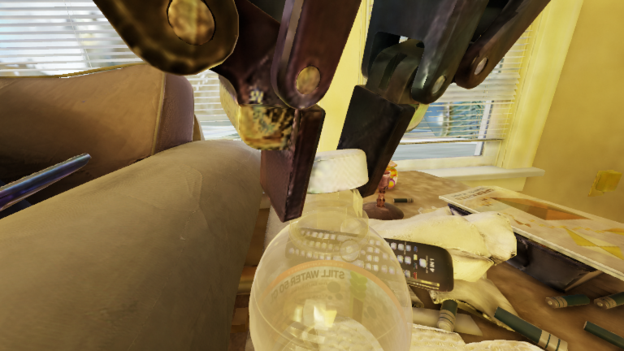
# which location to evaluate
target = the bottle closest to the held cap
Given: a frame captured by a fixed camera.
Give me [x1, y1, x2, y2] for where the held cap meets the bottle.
[270, 110, 400, 240]
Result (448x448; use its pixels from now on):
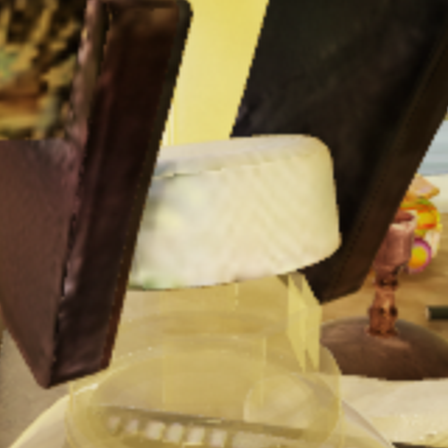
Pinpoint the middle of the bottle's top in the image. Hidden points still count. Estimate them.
(204, 292)
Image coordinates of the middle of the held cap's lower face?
(196, 254)
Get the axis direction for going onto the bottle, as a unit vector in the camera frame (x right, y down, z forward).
[0.02, 0.95, 0.31]
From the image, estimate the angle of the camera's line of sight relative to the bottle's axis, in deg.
67°
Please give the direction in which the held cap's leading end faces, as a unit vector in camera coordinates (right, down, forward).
[0.12, 0.98, 0.16]
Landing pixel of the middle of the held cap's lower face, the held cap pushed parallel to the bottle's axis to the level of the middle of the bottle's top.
(196, 286)
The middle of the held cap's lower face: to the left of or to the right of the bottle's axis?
Left
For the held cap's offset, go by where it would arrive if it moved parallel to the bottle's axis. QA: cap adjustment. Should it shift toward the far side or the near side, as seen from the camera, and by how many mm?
Near side, 1.5 mm
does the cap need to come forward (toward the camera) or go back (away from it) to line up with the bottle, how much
forward, 1.5 mm
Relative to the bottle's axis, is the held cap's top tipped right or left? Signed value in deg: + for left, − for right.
6
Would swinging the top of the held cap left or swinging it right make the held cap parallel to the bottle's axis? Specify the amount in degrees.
Right, 6°
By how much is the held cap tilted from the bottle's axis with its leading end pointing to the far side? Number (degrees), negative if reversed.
-9
